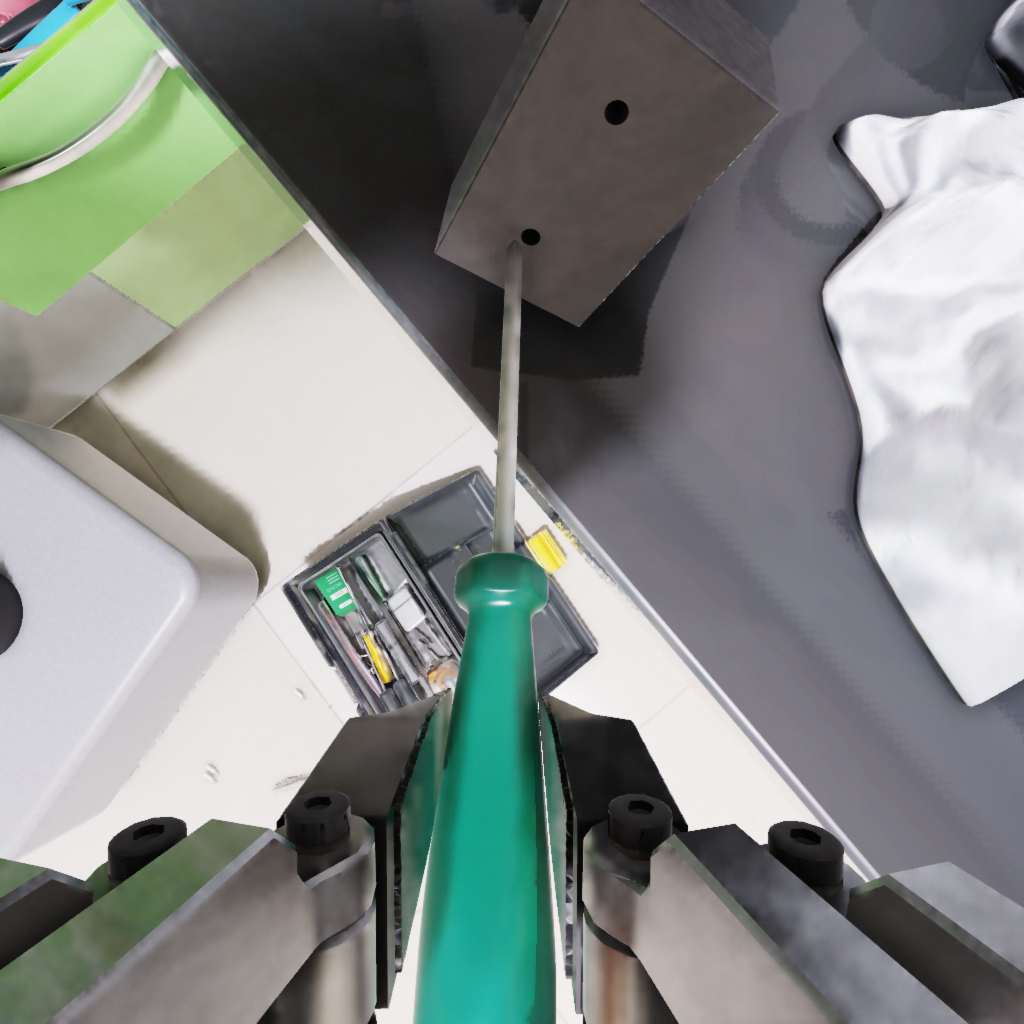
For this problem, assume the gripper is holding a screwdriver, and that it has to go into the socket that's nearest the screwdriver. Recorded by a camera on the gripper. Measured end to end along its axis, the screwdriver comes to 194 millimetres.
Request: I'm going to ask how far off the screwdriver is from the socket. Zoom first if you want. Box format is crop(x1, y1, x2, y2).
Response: crop(440, 200, 600, 360)
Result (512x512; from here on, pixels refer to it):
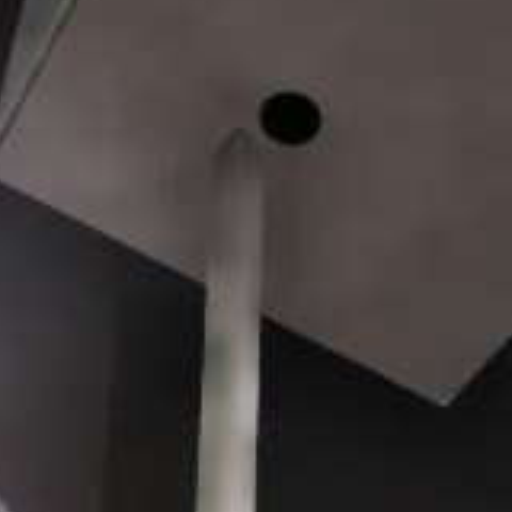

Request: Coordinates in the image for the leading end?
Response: [239, 142]

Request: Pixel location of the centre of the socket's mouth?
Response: [290, 119]

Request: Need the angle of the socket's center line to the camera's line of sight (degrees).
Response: 38.2 degrees

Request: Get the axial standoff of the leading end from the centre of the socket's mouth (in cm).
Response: 0.58 cm

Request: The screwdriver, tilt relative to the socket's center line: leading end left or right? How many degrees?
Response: Left, 5.1 degrees

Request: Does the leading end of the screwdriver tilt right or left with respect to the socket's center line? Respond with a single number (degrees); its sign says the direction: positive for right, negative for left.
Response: -5.1

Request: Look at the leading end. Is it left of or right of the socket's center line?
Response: Left

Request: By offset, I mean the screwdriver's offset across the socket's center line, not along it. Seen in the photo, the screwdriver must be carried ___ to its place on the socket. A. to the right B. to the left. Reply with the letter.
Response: A
